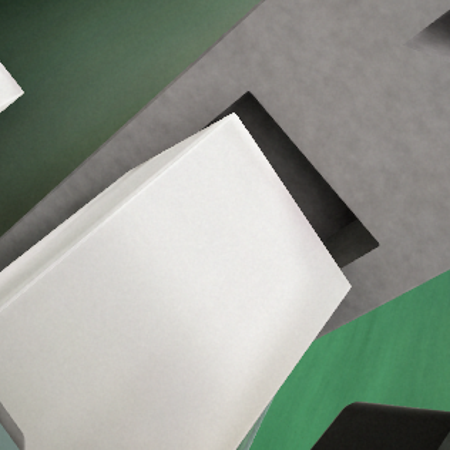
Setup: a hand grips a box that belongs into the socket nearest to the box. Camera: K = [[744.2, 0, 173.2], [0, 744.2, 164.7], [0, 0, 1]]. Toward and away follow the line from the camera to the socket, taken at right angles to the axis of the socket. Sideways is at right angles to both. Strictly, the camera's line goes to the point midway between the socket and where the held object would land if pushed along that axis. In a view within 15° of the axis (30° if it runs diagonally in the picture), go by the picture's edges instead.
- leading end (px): [231, 225]
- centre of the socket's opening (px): [250, 213]
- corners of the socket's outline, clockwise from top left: [134, 184], [248, 90], [380, 245], [251, 320]
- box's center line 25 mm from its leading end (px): [174, 283]
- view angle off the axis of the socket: 32.6°
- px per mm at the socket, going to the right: 3.8
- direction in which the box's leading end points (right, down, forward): [0.58, -0.48, 0.66]
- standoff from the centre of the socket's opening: 10.1 mm
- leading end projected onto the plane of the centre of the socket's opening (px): [244, 207]
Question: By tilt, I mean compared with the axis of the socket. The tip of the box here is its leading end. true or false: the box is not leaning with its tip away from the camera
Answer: true
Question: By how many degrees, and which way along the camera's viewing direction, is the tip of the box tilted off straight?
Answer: 13.8° toward the camera
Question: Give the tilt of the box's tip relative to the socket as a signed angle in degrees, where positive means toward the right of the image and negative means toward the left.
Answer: +6.4°
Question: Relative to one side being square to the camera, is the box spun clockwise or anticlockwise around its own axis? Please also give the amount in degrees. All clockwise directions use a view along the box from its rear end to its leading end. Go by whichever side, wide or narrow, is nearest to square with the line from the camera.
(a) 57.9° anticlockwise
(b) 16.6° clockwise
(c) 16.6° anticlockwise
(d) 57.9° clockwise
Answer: b
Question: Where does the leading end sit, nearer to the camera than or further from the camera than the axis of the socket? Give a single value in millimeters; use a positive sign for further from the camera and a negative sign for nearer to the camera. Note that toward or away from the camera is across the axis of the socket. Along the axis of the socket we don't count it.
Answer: -0.3
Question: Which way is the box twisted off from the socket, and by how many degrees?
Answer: Clockwise, 7.1°
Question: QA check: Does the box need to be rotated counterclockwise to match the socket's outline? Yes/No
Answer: Yes
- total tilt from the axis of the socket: 15.2°
